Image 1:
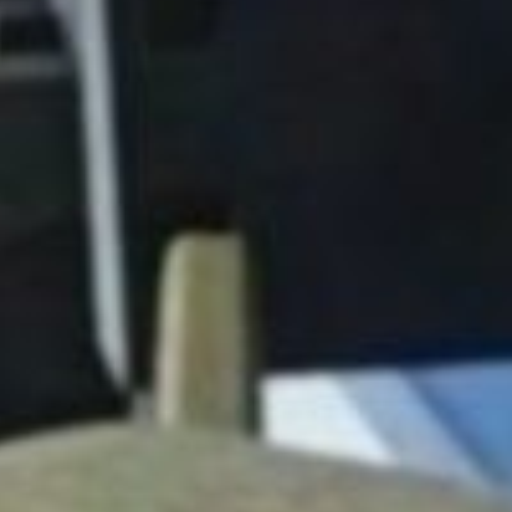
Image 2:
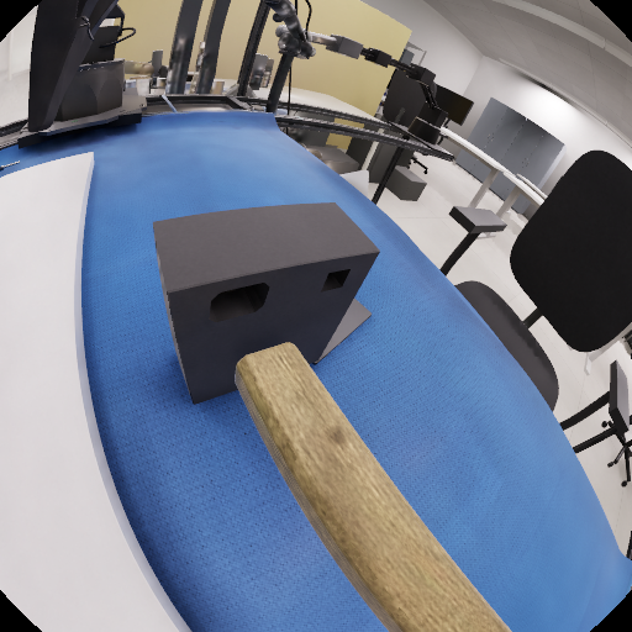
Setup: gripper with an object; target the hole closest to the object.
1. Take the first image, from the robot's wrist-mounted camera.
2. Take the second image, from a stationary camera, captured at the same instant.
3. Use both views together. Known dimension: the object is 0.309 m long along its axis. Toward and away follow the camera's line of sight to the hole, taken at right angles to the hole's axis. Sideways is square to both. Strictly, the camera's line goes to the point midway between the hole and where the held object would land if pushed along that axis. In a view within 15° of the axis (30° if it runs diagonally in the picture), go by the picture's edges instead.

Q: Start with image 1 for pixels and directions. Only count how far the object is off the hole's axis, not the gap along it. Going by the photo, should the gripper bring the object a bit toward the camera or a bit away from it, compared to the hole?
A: A bit toward the camera, 0.8 mm.

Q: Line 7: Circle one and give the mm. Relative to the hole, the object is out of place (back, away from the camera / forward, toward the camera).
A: Back, away from the camera, 0.8 mm

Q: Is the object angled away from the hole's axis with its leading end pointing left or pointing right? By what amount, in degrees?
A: 7° right

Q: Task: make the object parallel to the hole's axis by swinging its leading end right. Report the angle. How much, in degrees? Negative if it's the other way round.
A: -7
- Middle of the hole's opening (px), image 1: [194, 253]
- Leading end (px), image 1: [216, 291]
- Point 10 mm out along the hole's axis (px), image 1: [204, 269]
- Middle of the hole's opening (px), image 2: [239, 303]
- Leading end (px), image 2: [263, 361]
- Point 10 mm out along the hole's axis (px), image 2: [251, 330]
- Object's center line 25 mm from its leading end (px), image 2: [313, 444]
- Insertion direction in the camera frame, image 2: [-0.48, -0.76, 0.44]
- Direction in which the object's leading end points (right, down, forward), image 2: [-0.51, -0.67, 0.54]
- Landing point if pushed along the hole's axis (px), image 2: [236, 304]
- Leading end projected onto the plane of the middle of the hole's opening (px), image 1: [196, 259]
